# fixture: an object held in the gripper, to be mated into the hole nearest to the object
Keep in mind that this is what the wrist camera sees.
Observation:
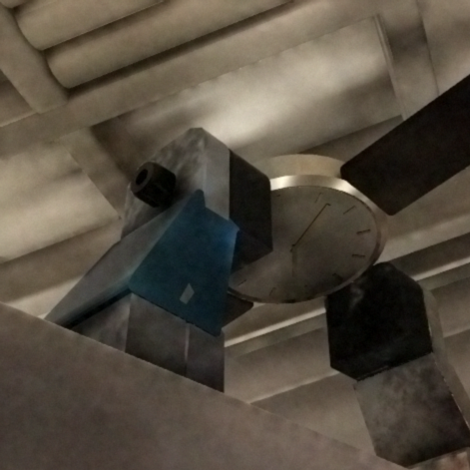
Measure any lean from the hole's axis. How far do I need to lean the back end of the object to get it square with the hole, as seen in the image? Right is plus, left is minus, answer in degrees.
1.5°
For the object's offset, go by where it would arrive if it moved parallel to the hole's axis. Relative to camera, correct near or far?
Far
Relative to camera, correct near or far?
Far
